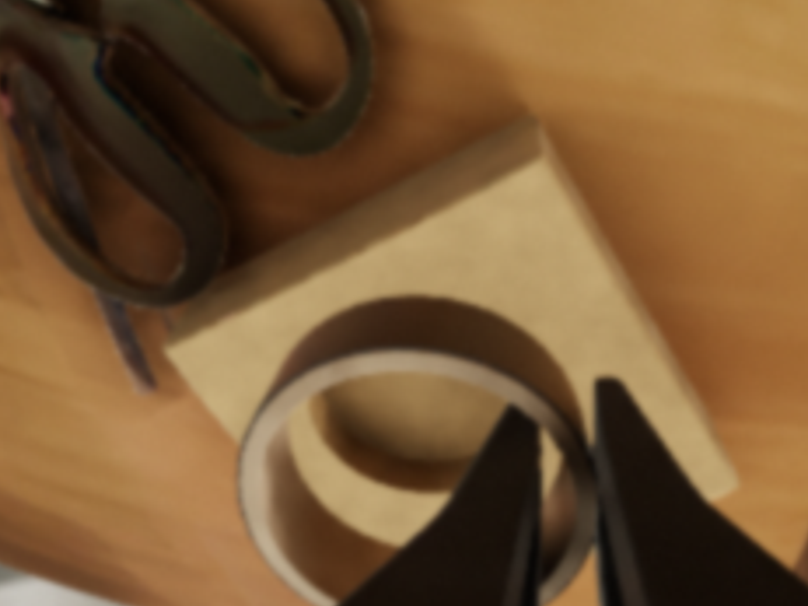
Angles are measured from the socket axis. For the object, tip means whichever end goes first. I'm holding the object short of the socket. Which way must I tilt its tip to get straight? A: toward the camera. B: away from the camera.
A
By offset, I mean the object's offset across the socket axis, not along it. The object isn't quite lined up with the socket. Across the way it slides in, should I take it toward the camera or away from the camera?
away
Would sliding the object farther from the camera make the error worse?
No
